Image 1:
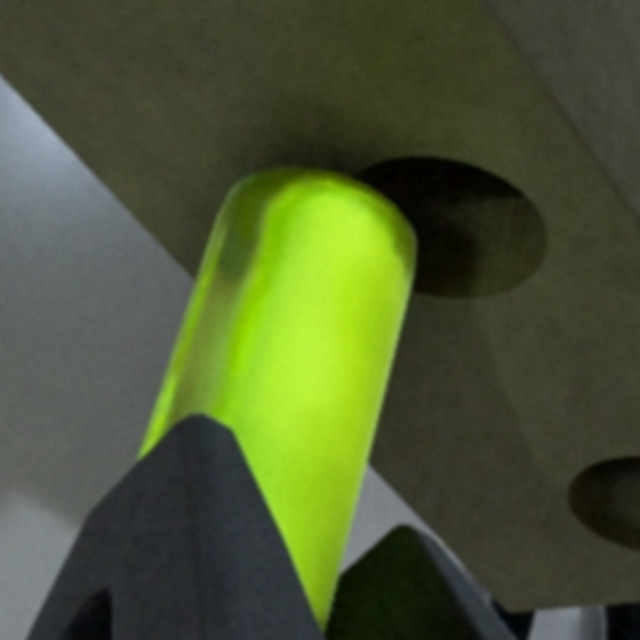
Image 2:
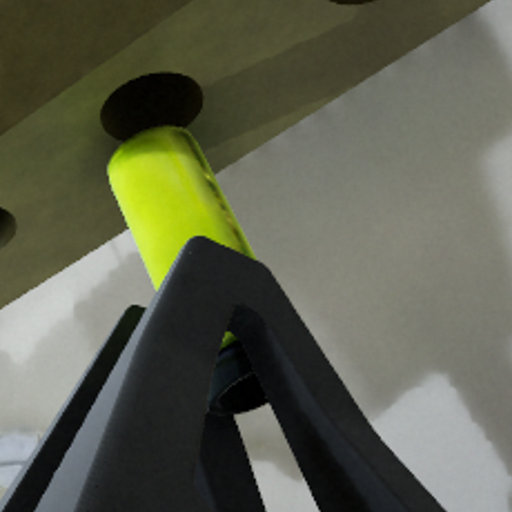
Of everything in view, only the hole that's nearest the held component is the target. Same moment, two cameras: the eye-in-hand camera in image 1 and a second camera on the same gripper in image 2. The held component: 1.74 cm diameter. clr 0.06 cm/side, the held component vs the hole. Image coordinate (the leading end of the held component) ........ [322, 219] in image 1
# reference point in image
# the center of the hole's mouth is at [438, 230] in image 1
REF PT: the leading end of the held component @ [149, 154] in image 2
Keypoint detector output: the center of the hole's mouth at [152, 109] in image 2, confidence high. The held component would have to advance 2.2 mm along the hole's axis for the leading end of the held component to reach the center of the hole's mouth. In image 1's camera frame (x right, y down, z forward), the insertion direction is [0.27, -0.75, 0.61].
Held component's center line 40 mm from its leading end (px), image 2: [238, 342]
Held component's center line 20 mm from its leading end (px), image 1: [263, 421]
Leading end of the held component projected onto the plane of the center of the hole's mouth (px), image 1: [328, 200]
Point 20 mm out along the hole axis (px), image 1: [395, 418]
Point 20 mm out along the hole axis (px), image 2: [181, 199]
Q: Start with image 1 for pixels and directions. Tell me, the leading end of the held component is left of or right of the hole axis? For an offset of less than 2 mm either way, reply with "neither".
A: Left
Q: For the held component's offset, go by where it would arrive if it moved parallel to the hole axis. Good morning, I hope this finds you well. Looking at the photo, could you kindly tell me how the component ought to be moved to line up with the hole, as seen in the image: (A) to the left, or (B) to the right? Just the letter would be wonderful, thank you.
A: B
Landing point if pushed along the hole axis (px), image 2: [146, 144]
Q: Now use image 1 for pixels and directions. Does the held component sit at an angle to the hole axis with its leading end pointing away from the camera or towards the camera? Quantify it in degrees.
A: Towards, 7 degrees
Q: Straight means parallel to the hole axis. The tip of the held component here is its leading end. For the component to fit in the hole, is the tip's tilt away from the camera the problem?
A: No
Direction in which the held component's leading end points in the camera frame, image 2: [-0.37, -0.74, 0.56]
